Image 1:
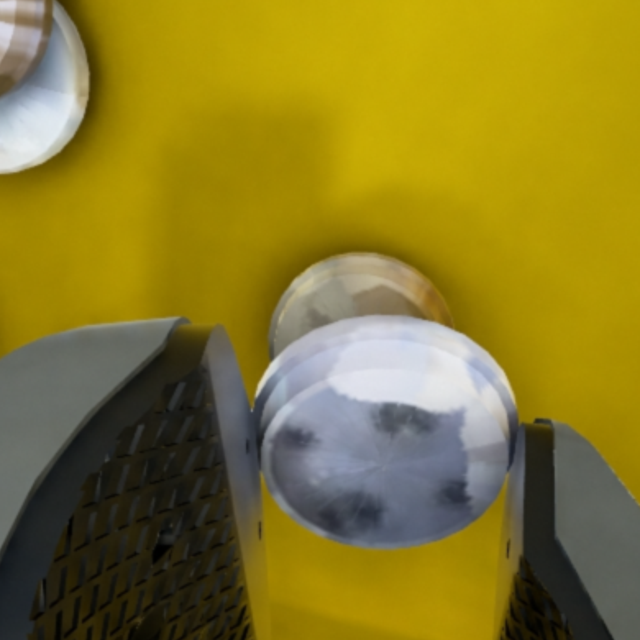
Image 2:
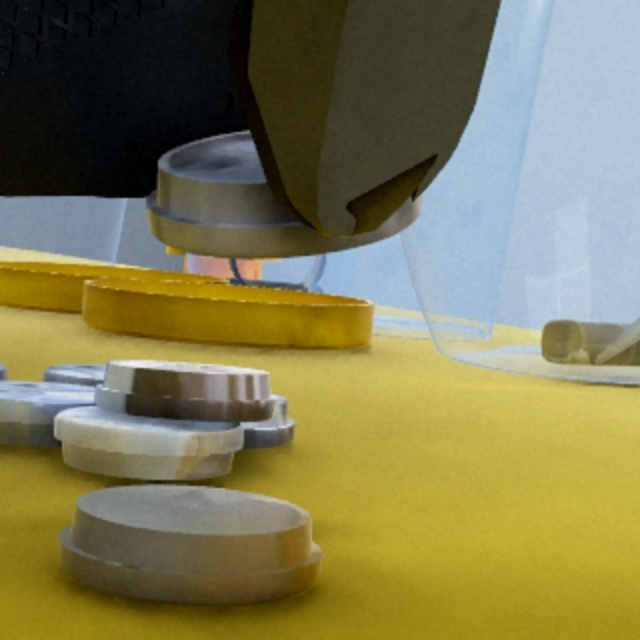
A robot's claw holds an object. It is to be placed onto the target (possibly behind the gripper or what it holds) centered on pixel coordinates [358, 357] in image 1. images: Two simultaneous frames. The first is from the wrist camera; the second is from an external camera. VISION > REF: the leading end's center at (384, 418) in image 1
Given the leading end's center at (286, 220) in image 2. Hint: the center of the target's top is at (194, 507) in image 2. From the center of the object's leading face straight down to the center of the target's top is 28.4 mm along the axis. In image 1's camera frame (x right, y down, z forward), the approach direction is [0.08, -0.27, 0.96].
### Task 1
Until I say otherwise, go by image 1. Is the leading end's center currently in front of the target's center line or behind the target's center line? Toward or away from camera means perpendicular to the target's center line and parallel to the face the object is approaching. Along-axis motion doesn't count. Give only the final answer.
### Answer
in front
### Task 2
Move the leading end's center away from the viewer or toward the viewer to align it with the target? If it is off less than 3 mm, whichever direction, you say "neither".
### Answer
away
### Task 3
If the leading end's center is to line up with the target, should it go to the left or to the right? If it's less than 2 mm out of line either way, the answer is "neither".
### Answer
left
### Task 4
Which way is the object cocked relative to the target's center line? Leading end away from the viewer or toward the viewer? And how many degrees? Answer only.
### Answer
15.5° toward
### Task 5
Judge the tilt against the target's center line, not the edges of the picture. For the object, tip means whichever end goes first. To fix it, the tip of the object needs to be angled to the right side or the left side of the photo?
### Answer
It needs to be angled to the right side.
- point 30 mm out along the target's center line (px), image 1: (328, 465)
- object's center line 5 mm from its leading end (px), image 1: (384, 454)
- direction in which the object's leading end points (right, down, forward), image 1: [0.01, -0.54, 0.84]
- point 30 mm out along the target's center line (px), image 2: (212, 197)
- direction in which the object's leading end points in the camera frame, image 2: [0.06, 0.90, 0.42]
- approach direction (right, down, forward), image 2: [-0.08, 0.98, 0.17]
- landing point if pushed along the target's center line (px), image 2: (266, 512)
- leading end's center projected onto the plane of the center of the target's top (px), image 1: (400, 325)
